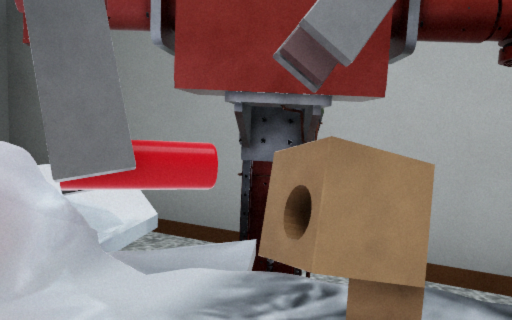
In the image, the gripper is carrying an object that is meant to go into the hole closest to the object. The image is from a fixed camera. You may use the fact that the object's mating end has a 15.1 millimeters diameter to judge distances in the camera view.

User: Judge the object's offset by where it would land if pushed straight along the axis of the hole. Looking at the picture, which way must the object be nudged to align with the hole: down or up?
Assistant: Down

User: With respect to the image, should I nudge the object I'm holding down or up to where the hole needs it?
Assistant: down

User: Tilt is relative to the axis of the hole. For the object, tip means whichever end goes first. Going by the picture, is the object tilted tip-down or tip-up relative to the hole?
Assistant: tip-up
